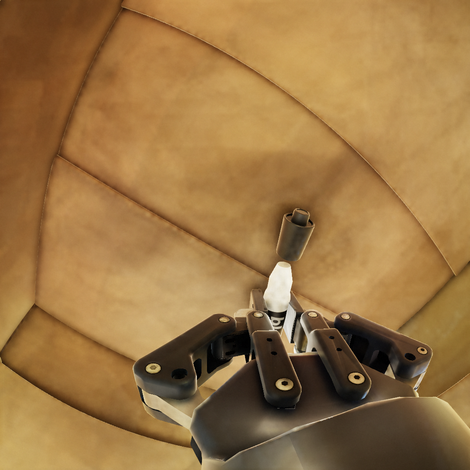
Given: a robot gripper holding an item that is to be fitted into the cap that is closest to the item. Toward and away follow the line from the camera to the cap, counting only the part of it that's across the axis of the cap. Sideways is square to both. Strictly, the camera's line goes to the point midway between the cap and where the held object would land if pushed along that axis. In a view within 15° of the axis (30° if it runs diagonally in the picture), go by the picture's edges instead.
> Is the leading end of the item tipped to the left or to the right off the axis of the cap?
Left

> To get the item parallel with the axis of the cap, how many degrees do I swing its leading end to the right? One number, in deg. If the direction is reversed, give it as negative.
7

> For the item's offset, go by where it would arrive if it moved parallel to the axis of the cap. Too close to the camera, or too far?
Too close.

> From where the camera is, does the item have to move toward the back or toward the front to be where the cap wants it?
back

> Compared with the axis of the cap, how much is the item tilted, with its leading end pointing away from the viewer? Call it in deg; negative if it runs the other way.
8

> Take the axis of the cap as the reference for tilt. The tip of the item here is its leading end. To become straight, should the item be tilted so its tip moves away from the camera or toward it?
It should be tilted so its tip moves toward the camera.

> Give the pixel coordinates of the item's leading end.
(283, 264)

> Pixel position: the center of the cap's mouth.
(288, 253)

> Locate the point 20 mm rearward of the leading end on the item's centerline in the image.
(277, 293)

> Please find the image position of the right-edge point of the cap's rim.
(299, 257)

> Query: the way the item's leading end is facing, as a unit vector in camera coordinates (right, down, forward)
[0.10, -0.94, -0.32]

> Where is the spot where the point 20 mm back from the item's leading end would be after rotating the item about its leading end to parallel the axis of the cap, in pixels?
(274, 289)

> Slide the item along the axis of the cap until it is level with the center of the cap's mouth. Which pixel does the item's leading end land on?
(286, 257)
